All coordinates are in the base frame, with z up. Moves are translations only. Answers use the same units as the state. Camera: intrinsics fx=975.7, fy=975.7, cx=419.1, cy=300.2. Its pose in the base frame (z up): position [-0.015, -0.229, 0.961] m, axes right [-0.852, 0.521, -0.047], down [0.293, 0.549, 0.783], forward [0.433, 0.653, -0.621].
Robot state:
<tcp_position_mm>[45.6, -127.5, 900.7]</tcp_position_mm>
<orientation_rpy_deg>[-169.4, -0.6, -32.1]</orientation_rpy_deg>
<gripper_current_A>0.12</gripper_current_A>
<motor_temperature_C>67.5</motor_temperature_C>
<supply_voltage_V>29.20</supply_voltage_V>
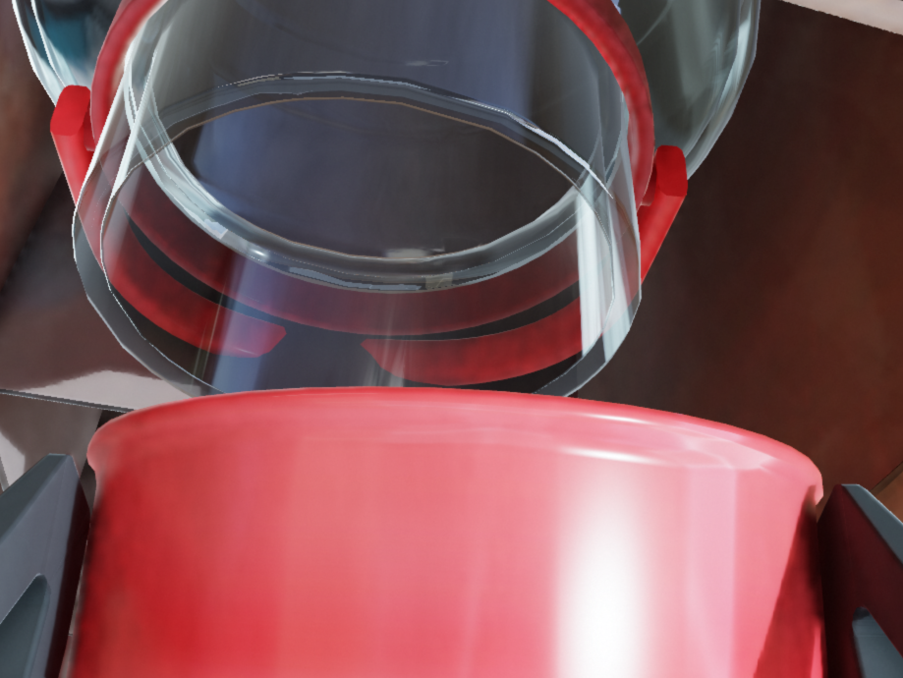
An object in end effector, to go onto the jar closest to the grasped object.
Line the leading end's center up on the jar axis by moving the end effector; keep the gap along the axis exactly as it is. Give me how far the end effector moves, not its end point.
[12.4, -12.5, 0.0]
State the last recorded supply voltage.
29.20 V
